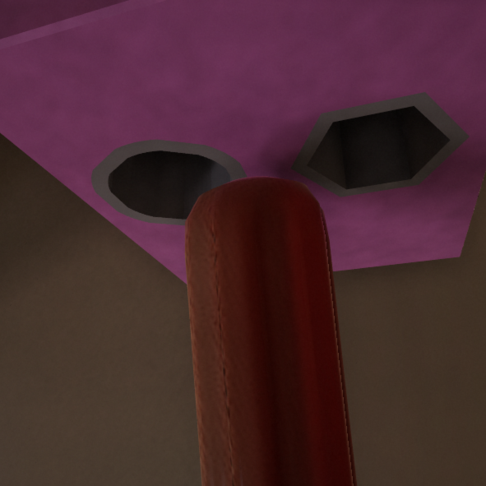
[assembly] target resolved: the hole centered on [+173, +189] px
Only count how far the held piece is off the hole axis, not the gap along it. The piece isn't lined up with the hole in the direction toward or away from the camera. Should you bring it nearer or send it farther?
Farther
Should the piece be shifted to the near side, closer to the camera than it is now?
No
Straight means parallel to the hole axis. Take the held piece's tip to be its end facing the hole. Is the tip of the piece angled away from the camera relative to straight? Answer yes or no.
no
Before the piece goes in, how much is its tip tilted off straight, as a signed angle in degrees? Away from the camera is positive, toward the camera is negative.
-15°
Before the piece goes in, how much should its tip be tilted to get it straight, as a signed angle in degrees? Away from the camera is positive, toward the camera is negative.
+15°
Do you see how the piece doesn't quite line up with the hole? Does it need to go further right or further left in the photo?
It needs to go further left.
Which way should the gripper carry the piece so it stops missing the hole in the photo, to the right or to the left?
It should carry it to the left.
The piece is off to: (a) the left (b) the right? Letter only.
b
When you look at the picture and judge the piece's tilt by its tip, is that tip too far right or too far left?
The tip is too far left.
